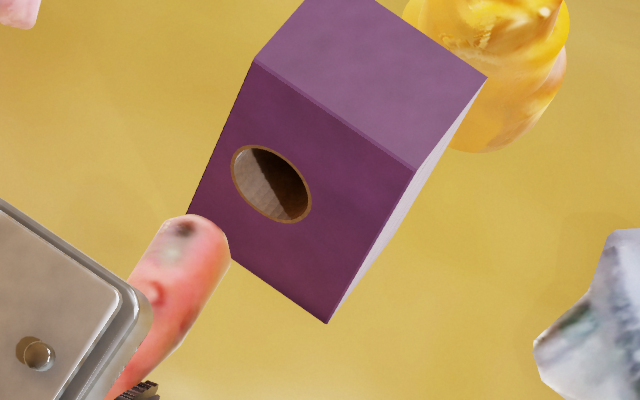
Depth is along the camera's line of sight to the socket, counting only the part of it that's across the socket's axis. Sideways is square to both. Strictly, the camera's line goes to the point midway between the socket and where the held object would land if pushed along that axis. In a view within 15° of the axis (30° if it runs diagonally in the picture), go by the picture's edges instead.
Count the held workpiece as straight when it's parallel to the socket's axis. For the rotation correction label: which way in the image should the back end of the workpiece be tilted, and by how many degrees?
Left, 6°
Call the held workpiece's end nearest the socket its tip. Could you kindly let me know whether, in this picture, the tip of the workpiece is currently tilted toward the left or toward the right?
The tip is tilted toward the left.
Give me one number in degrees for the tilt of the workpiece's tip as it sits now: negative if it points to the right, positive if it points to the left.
+6°
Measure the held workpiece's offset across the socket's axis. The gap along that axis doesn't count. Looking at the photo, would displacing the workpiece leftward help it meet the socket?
No
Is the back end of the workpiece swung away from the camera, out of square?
Yes
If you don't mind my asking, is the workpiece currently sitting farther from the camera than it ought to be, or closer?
farther
